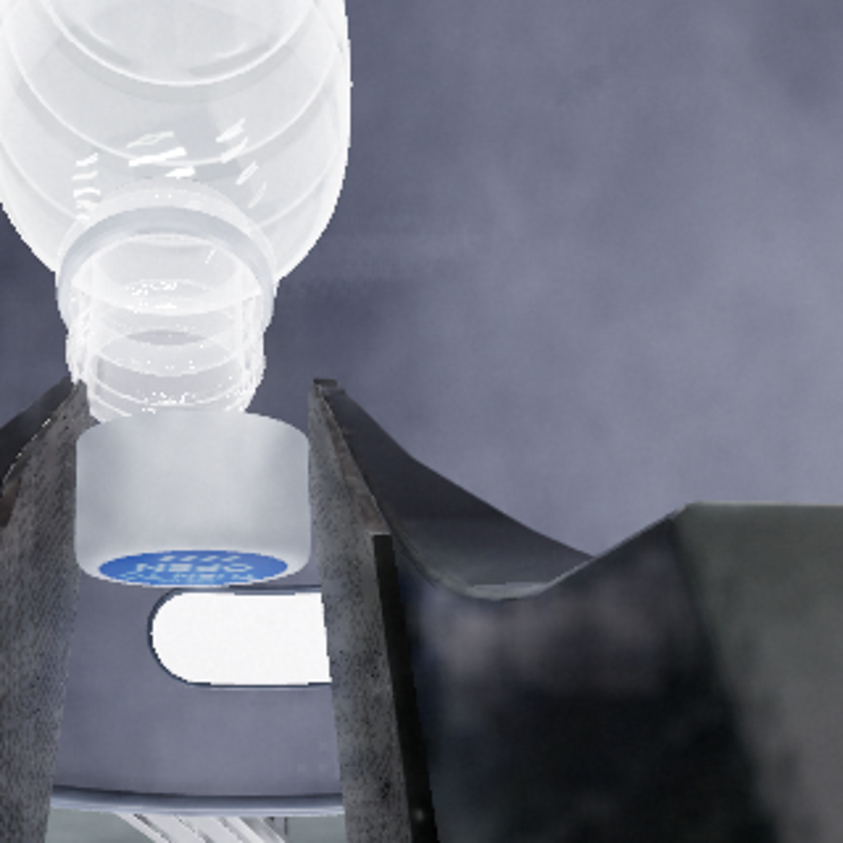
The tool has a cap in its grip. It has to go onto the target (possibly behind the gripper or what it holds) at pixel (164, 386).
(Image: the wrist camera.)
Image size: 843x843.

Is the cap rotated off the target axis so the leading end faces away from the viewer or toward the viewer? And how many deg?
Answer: 20 degrees toward
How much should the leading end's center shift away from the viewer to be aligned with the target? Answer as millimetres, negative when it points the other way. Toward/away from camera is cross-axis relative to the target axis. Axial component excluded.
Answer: -3.5
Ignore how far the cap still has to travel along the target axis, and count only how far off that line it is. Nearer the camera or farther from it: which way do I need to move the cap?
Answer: Nearer the camera.
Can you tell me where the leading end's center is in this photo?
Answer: (193, 447)
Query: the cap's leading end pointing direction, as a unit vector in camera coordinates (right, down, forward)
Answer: [-0.03, -0.95, 0.31]
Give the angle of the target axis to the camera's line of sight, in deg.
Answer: 49
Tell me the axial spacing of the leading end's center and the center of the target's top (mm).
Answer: 7.7
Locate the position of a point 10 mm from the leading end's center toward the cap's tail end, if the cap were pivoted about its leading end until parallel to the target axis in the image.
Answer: (193, 509)
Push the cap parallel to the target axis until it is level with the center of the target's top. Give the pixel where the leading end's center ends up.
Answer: (192, 403)
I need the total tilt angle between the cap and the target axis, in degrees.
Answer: 20
